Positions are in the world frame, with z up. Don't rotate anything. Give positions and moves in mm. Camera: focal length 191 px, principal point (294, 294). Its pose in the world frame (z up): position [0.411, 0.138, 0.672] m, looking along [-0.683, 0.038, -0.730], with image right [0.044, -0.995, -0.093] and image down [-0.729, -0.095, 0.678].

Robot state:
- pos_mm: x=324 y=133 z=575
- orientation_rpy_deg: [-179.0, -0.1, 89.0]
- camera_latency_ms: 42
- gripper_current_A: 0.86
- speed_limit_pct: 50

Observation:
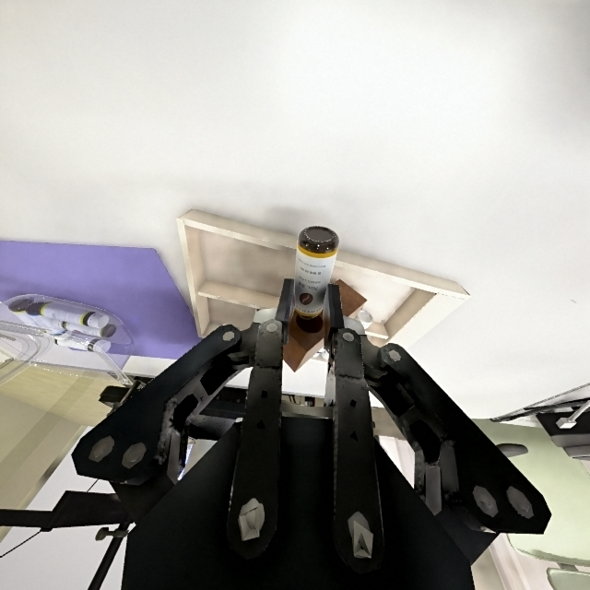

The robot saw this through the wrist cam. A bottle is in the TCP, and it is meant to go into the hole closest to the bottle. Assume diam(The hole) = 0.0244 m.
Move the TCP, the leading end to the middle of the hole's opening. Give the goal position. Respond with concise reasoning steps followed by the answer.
Now at x=324 y=133 z=575
Move by x=-10 y=-3 z=1
x: 324 - 10 = 314
y: 133 - 3 = 130
z: 575 + 1 = 576
Final answer: x=314 y=130 z=576
